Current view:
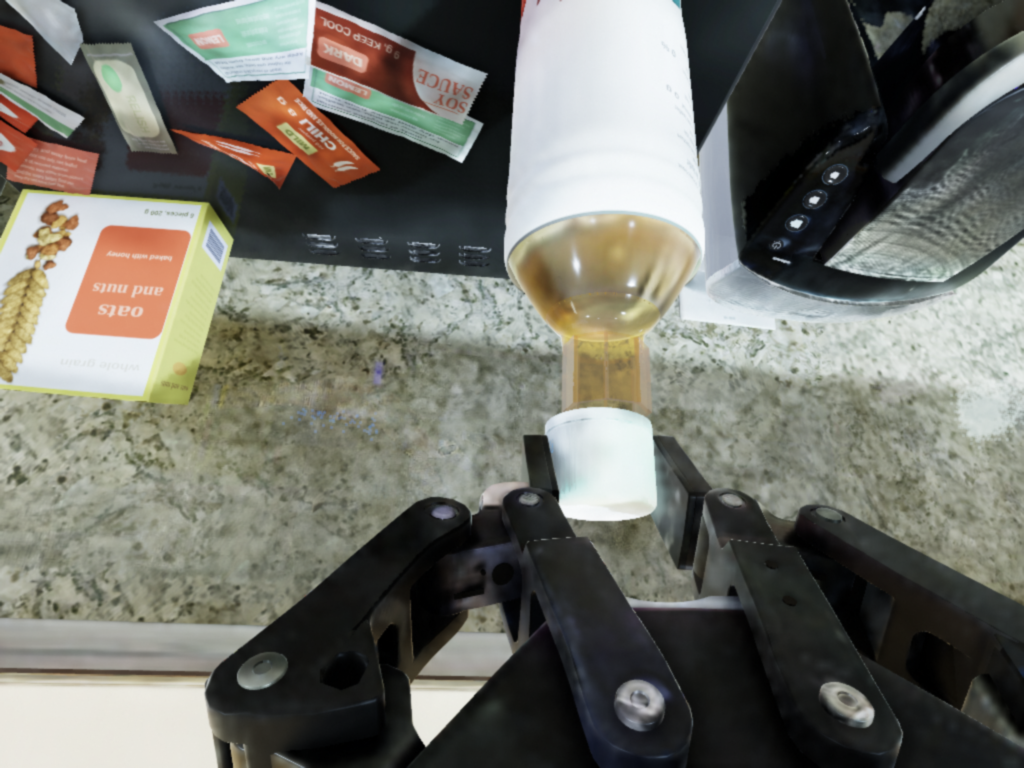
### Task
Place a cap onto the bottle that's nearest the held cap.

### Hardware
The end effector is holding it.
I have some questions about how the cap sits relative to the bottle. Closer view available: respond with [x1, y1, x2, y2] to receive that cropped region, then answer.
[510, 360, 680, 530]
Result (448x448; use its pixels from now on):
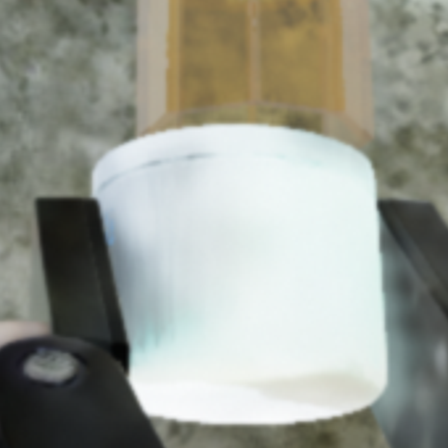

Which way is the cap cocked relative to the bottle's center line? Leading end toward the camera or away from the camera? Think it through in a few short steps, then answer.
Leading end at (230, 178)
20 mm back along its center line: (232, 350)
If it were straight, that would be at (233, 355)
The difference has a component of 3.3 px toward the camera
At about 1.58 px/mm, that's 3.3 / 1.58 = 2.1 mm
Its rear end leans asin(2.1 / 20) = 6° that way, so its leading end points away from the camera
Answer: away

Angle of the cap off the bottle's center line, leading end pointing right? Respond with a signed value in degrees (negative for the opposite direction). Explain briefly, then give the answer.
Leading end at (230, 178)
20 mm back along its center line: (232, 350)
If it were straight, that would be at (233, 355)
The difference has a component of 0.8 px left
At about 9.35 px/mm, that's 0.8 / 9.35 = 0.1 mm
Its rear end leans asin(0.1 / 20) = 0° that way
Answer: 0

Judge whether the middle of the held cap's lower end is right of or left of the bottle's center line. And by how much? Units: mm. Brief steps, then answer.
Leading end at (230, 178), bottle at (253, 139)
Gap along the axis ≈ 4.6 mm
Pushed straight on, it lands at (230, 139)
Its miss has a component of 23.4 px left
Scale that way ≈ 8.83 px/mm
Offset = 23.4 / 8.83 = 2.7 mm
Answer: 2.7 mm left

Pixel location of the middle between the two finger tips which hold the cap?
(219, 275)

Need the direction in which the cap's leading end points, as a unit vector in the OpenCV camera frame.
[0.06, -0.89, 0.45]
